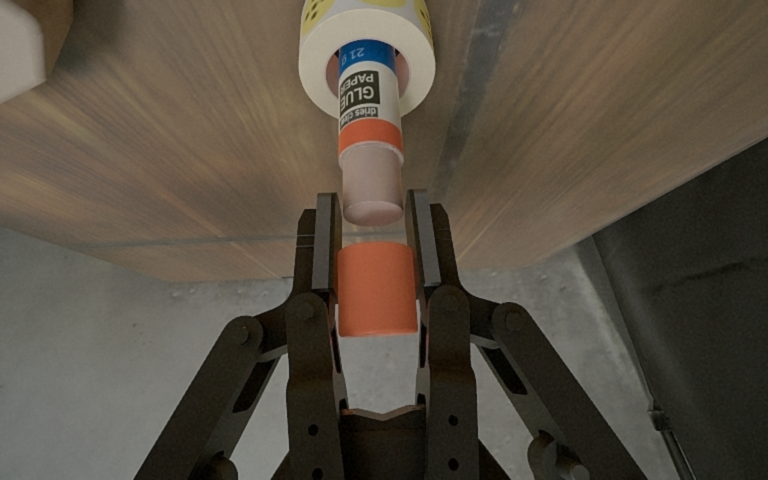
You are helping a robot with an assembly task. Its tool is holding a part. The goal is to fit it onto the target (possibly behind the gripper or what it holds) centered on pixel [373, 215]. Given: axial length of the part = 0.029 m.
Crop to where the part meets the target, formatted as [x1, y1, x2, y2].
[290, 160, 500, 370]
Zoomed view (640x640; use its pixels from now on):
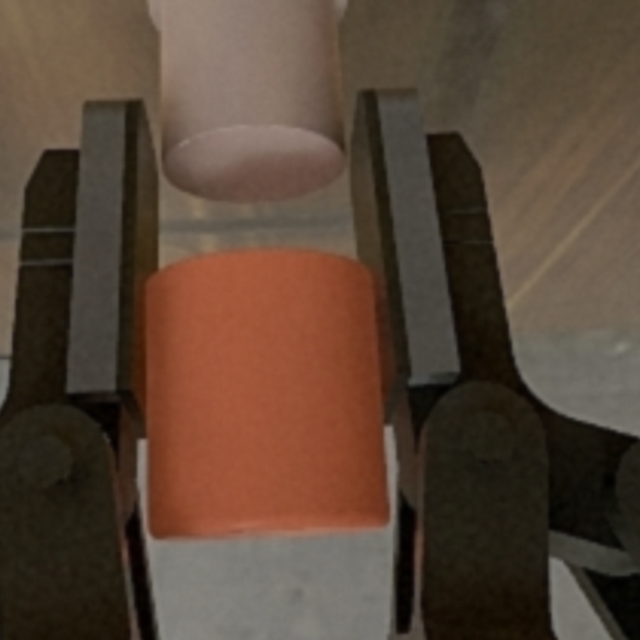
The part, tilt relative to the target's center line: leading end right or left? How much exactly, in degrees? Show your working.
Leading end at (259, 284)
20 mm back along its center line: (266, 454)
If it were straight, that would be at (266, 454)
The difference has a component of 0.4 px right
At about 8.89 px/mm, that's 0.4 / 8.89 = 0.0 mm
Its tail end leans asin(0.0 / 20) = 0° that way
Answer: 0 deg
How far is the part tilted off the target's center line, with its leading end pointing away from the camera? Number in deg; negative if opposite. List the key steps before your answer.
If it were straight, the part would be seen about 73° from end-on
It's seen about 73° from end-on
Its tail end leans 73 - 73 = 0°
Answer: 0
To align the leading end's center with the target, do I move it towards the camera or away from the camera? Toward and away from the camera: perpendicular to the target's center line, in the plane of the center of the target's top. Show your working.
Leading end at (259, 284), target at (254, 168)
Gap along the axis ≈ 16.5 mm
Pushed straight on, it lands at (254, 158)
Its miss has a component of 10.2 px towards the camera
Scale that way ≈ 3.29 px/mm
Offset = 10.2 / 3.29 = 3.1 mm
Answer: Away
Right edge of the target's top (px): (347, 165)
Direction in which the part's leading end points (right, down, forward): [-0.05, -0.94, 0.32]
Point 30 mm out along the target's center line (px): (263, 401)
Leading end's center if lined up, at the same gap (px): (259, 292)
